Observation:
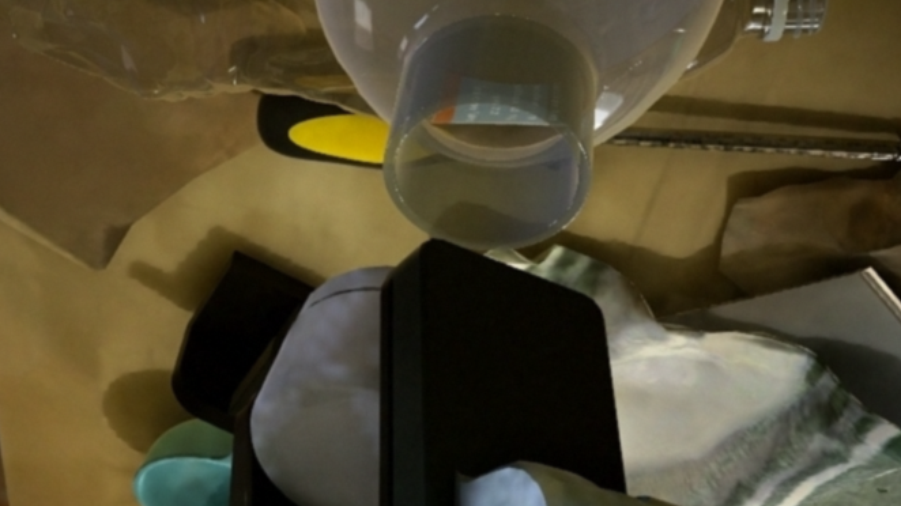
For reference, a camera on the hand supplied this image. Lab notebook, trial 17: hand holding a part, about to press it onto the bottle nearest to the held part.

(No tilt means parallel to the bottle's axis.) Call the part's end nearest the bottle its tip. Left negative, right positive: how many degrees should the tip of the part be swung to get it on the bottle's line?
-9°
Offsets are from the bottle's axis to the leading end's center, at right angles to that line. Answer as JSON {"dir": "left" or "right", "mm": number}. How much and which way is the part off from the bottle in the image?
{"dir": "left", "mm": 4.5}
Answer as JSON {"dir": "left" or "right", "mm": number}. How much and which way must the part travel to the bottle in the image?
{"dir": "right", "mm": 4.5}
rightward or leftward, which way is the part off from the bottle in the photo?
leftward
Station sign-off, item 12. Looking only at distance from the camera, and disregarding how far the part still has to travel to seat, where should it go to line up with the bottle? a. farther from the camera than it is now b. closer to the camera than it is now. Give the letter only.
a
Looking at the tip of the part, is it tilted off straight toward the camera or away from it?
Away
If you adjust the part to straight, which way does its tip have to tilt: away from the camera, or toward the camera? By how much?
Toward the camera, 3 degrees
